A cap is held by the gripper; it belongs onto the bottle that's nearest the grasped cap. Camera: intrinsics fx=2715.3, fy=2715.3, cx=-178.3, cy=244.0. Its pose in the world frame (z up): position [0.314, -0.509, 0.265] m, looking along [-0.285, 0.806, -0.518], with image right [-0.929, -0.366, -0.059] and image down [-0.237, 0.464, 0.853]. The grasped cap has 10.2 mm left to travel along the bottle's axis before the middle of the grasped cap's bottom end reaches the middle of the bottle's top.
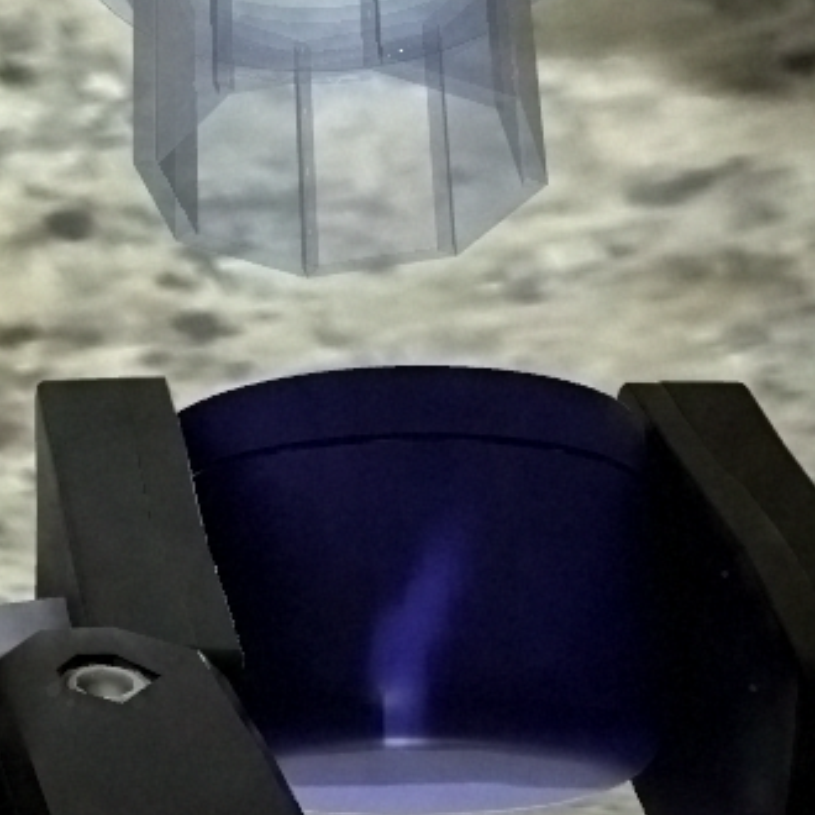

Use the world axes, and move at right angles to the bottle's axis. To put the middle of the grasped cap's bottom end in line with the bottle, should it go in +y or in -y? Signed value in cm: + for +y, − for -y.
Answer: -1.1
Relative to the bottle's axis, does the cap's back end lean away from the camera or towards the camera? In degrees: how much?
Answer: away, 10 degrees
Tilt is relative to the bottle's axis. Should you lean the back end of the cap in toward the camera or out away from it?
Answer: toward
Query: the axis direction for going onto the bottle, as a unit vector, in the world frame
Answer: [0.00, 0.00, -1.00]
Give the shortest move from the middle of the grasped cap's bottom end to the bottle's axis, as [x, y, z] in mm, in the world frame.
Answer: [9.6, -10.8, 0.0]
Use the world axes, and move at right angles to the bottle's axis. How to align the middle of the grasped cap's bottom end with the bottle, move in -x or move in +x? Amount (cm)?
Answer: +x, 1.0 cm
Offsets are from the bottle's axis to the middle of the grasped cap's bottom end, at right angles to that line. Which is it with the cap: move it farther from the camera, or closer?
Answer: Move it closer to the camera, 14 mm.
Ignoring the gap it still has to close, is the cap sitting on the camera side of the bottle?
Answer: No
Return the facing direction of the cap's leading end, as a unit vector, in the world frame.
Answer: [0.09, -0.15, -0.98]
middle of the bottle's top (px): (339, 173)
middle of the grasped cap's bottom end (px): (392, 441)
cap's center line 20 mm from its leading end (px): (409, 773)
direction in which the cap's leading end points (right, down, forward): [0.03, -0.93, 0.36]
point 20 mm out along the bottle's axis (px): (354, 482)
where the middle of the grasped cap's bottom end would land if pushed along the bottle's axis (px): (384, 295)
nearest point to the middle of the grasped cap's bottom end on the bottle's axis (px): (347, 326)
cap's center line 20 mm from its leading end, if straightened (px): (410, 756)
